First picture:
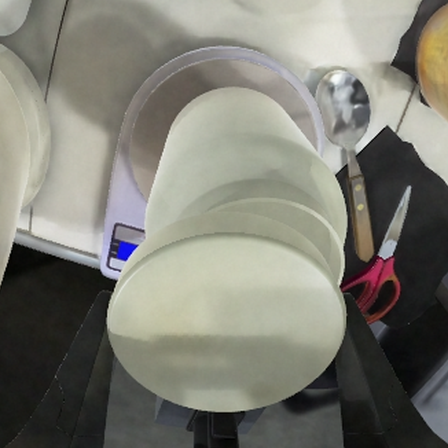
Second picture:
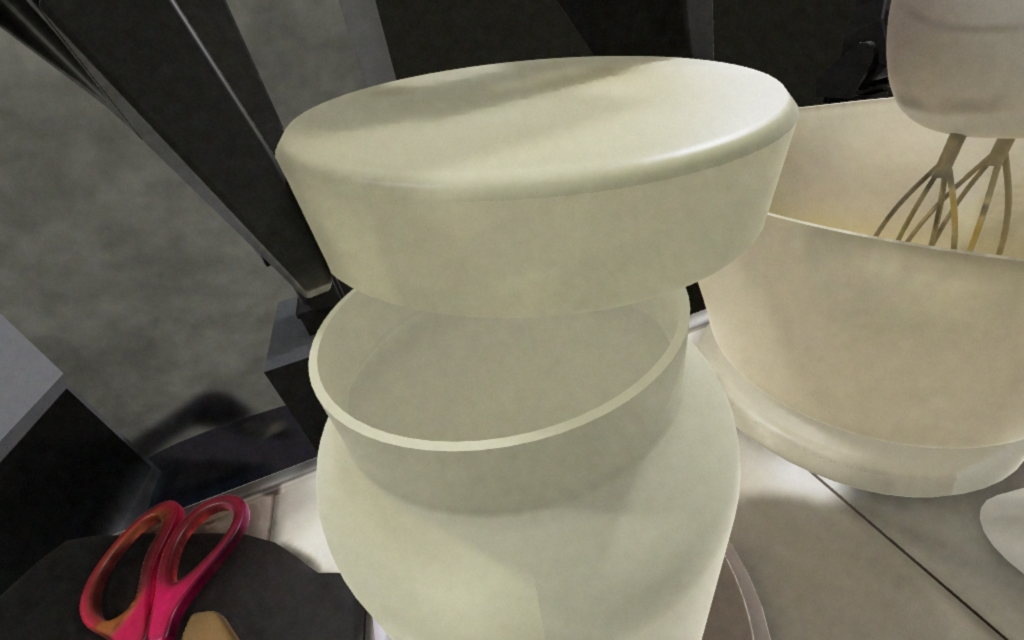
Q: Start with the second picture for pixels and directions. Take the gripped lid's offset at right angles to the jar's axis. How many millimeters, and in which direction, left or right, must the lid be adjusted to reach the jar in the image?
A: 10 mm, left
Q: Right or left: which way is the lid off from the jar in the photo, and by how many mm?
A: Right, 10 mm
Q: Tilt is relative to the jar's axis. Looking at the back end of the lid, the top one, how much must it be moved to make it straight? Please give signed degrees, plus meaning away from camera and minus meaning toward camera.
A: +4°
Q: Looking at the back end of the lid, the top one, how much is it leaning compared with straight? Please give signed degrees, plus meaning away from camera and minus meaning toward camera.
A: -4°
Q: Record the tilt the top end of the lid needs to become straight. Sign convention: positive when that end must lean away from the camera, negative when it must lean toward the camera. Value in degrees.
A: 4°
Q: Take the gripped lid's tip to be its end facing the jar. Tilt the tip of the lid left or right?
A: Right
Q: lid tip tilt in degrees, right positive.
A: -4
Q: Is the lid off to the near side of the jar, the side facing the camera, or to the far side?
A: far
